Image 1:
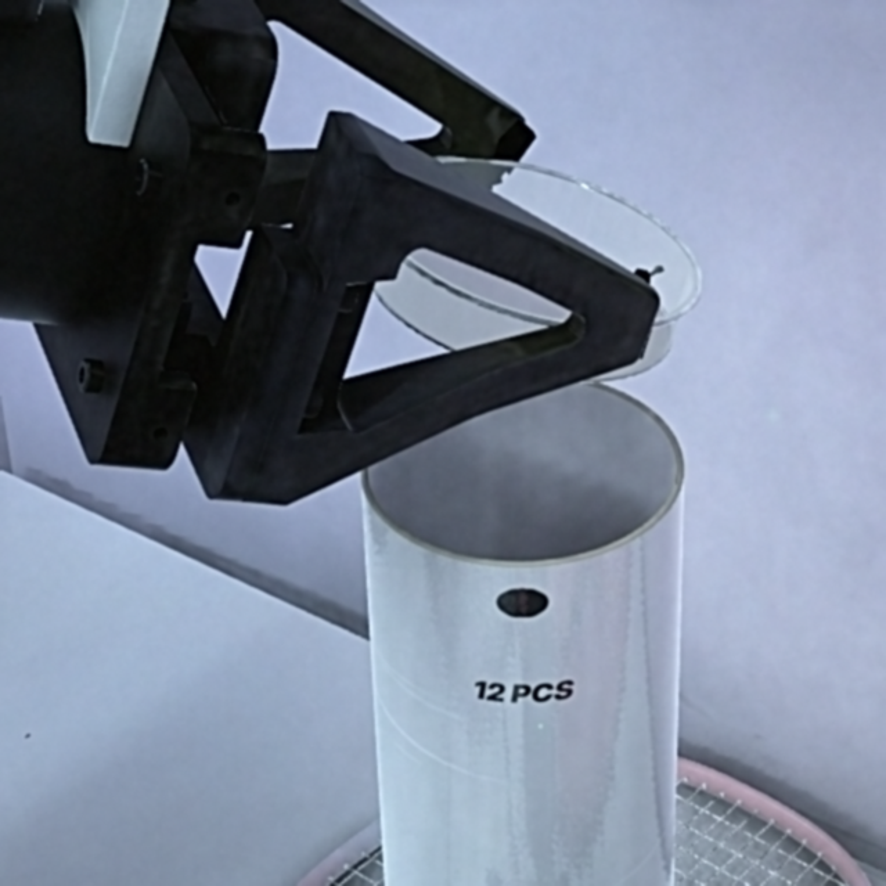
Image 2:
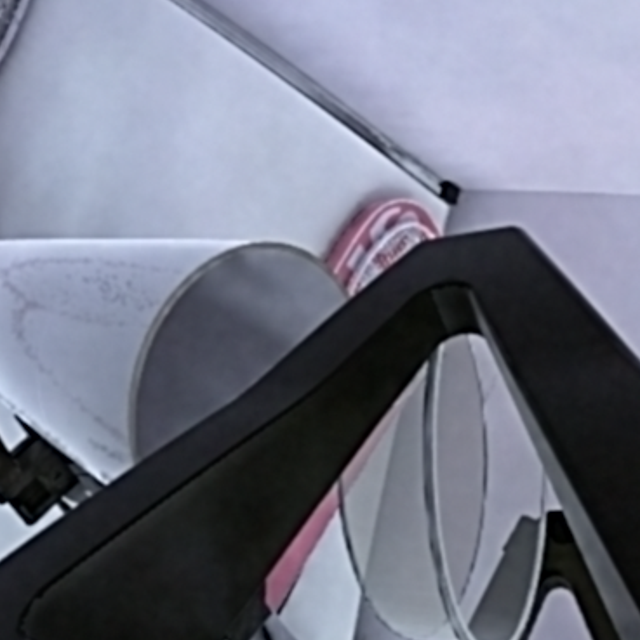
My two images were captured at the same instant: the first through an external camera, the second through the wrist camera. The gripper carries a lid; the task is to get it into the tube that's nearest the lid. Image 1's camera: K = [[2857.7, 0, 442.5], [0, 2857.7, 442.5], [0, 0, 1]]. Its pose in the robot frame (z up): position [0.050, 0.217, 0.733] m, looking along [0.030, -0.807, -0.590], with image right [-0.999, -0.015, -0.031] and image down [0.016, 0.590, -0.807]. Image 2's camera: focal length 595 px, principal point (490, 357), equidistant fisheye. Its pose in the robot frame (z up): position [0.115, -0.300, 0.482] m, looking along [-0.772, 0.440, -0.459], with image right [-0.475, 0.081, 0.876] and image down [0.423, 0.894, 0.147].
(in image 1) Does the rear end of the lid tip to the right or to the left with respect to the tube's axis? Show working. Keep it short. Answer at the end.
Leading end at (518, 298)
10 mm back along its center line: (532, 253)
If it were straight, that would be at (518, 254)
The difference has a component of 14.2 px to the right
At about 5.25 px/mm, that's 14.2 / 5.25 = 2.7 mm
Its rear end leans asin(2.7 / 10) = 16° that way, so its leading end points to the left
Answer: Right

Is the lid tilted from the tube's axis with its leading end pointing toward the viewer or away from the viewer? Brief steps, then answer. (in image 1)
Leading end at (518, 298)
10 mm back along its center line: (532, 253)
If it were straight, that would be at (518, 254)
The difference has a component of 2.7 px away from the viewer
At about 2.82 px/mm, that's 2.7 / 2.82 = 1.0 mm
Its rear end leans asin(1.0 / 10) = 6° that way, so its leading end points toward the viewer
Answer: Toward
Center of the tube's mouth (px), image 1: (522, 463)
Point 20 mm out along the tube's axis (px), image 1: (520, 382)
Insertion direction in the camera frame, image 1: [0.03, 0.81, 0.59]
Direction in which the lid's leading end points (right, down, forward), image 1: [-0.24, 0.83, 0.49]
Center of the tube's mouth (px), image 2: (268, 402)
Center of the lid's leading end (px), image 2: (430, 453)
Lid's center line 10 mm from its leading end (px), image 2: (488, 453)
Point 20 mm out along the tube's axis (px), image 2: (338, 423)
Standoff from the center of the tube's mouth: 40.3 mm
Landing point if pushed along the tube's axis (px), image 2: (269, 406)
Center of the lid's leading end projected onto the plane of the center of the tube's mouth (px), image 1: (522, 466)

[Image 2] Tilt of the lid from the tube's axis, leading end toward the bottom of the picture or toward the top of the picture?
Down
